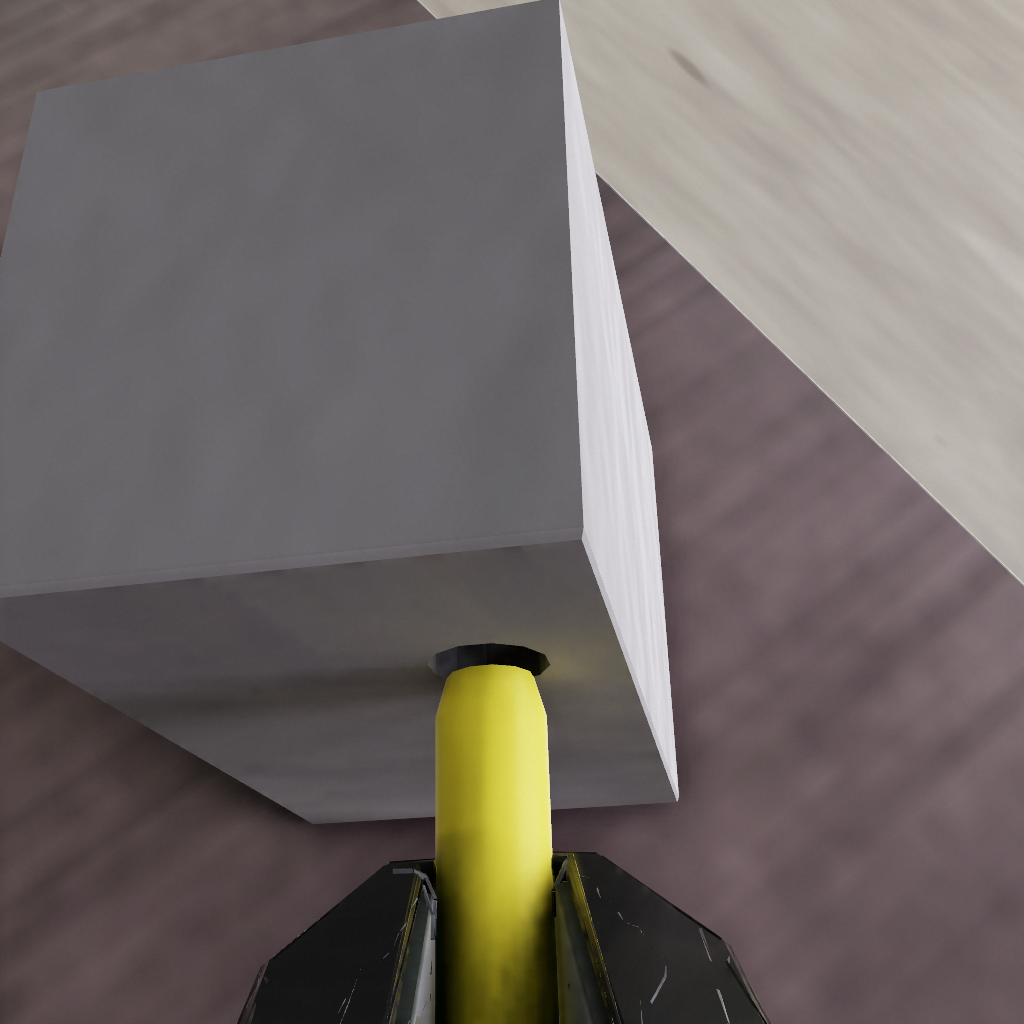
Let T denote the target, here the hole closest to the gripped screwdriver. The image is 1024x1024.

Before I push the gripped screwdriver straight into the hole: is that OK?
No. Shift the gripped screwdriver 1.7 mm nearer to the camera. Then guide it straight in.
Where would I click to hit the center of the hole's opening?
(489, 664)
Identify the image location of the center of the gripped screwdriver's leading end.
(490, 678)
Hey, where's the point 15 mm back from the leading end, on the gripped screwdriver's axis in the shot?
(494, 881)
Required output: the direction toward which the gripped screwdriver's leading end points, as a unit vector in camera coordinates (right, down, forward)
[-0.03, -0.90, 0.43]
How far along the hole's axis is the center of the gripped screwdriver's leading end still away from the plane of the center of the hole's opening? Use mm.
0.5 mm
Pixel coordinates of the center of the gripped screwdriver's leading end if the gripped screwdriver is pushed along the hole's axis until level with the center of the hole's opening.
(490, 671)
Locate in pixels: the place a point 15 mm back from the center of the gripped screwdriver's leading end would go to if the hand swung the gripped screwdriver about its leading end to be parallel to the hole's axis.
(491, 881)
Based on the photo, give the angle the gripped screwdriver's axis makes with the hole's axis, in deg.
1.2°
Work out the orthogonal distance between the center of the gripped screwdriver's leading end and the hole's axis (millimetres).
1.7 mm
